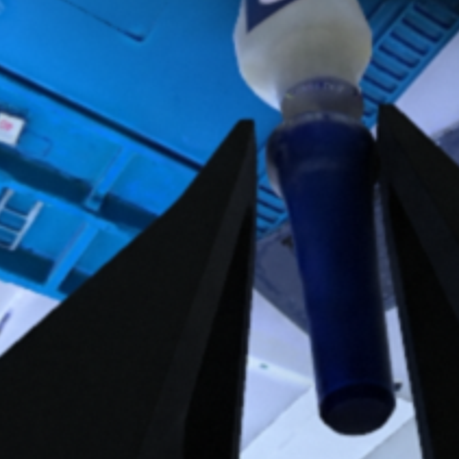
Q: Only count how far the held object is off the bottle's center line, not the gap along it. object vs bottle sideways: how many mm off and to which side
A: 2 mm, left
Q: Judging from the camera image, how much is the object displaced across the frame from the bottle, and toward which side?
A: 2 mm toward the left
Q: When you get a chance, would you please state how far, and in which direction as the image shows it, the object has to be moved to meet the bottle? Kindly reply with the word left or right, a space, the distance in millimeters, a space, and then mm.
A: right 2 mm
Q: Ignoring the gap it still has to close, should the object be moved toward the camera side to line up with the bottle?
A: Yes
